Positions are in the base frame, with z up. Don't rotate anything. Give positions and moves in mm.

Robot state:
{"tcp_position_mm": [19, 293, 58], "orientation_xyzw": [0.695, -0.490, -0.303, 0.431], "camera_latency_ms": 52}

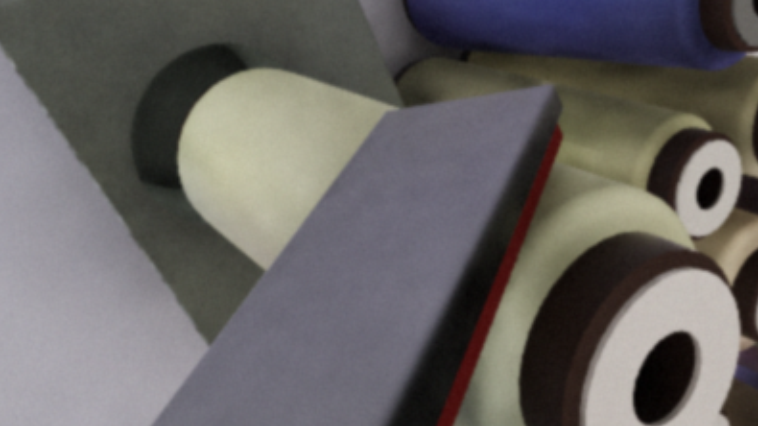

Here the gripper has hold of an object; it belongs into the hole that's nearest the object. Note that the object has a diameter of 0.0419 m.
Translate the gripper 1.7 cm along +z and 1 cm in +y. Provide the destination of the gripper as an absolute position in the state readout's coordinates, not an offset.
[19, 303, 75]
